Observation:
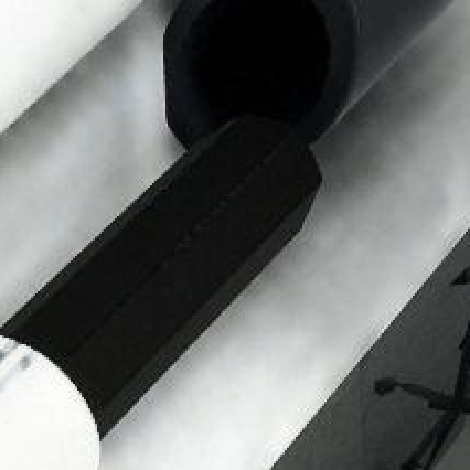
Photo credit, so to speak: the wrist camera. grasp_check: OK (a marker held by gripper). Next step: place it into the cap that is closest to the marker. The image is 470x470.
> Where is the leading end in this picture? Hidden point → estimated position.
x=247, y=186
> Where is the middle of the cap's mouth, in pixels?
x=249, y=70
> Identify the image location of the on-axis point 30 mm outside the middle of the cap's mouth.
x=65, y=237
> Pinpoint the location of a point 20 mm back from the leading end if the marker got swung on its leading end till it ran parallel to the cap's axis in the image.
x=127, y=302
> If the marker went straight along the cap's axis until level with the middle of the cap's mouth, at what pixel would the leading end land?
x=294, y=142
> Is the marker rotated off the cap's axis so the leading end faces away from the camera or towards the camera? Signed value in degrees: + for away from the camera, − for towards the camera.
1
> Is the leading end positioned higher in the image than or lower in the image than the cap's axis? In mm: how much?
8.5 mm lower
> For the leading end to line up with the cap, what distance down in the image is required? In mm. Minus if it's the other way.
-8.5
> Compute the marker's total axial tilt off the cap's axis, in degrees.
2
